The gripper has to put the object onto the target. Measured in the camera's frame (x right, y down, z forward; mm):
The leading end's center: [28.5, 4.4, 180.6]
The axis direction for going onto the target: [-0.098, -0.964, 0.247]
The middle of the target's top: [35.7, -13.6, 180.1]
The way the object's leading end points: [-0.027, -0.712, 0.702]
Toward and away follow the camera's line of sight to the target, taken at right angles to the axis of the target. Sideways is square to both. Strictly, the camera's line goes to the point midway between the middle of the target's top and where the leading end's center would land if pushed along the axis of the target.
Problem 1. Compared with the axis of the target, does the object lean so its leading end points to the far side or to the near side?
far side

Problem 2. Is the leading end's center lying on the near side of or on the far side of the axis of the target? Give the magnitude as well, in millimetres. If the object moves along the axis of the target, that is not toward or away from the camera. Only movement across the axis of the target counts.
3.0 mm to the far side

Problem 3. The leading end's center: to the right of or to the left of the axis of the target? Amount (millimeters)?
9.7 mm left

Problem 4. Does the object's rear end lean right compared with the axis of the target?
yes
